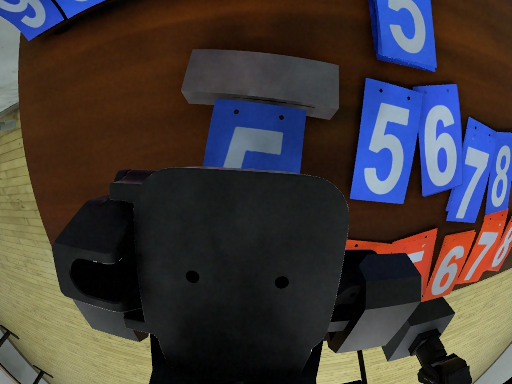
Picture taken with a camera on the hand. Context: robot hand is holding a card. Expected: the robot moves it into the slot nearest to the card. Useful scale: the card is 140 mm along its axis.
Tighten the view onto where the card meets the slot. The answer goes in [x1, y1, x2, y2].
[130, 50, 340, 260]
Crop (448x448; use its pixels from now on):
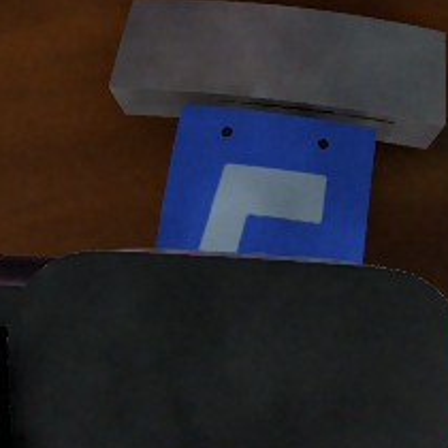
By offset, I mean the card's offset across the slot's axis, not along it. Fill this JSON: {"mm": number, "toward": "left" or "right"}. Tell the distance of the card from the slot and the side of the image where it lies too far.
{"mm": 8, "toward": "left"}
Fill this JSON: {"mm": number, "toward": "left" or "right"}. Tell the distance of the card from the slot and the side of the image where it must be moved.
{"mm": 8, "toward": "right"}
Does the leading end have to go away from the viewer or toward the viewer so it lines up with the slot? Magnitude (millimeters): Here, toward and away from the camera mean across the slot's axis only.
away, 3 mm
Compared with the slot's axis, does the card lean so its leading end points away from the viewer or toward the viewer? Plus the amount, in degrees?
away, 1°
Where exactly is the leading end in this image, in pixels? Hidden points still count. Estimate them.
(278, 111)
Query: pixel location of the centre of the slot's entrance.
(299, 108)
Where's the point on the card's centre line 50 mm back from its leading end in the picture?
(264, 232)
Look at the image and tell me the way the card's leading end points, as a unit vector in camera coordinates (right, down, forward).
[0.11, -0.99, 0.09]
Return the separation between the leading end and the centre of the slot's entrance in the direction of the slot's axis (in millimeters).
4 mm
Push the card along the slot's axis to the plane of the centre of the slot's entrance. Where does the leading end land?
(279, 103)
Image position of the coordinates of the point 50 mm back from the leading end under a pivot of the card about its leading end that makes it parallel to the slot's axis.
(262, 232)
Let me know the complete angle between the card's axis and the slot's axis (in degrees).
1°
